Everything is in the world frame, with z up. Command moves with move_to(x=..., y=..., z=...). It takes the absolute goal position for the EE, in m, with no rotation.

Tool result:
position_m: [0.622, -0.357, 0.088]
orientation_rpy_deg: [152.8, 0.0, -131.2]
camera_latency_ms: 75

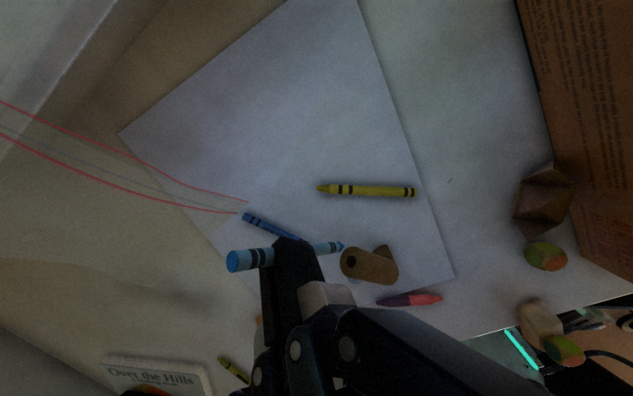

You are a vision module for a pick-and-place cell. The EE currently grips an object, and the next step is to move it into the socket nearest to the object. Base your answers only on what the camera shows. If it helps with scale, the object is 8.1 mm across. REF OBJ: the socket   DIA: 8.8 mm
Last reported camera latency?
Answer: 75 ms
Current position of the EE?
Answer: [0.622, -0.357, 0.088]
